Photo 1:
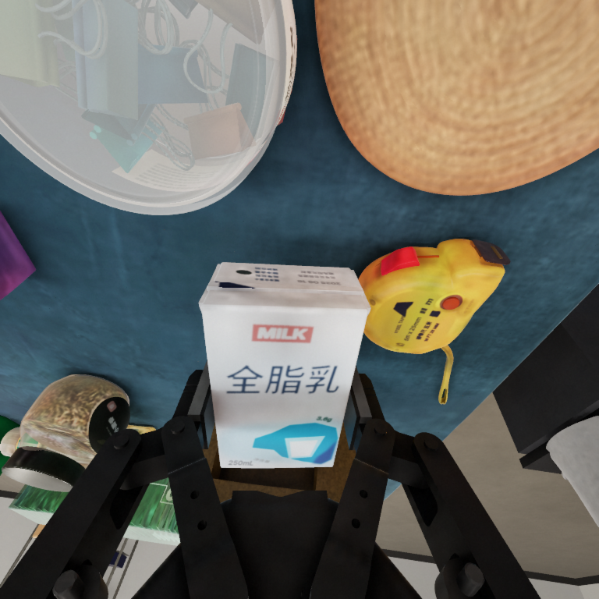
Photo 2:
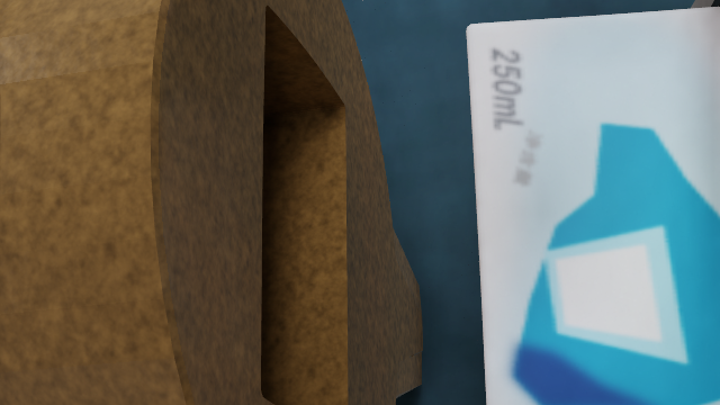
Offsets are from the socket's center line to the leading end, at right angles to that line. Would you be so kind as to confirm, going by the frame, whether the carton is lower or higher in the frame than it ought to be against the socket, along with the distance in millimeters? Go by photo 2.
Lower, 5.4 mm

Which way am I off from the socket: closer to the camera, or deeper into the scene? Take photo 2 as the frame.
Closer to the camera.

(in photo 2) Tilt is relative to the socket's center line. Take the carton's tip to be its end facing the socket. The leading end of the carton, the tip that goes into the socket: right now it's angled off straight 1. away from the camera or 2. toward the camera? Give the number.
2

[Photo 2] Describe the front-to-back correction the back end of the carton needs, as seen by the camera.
Leaning toward the camera

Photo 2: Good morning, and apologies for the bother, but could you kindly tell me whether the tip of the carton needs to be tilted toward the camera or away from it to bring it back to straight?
Away

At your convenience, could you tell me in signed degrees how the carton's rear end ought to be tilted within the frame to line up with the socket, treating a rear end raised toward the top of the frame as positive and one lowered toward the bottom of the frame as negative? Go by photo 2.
+3°
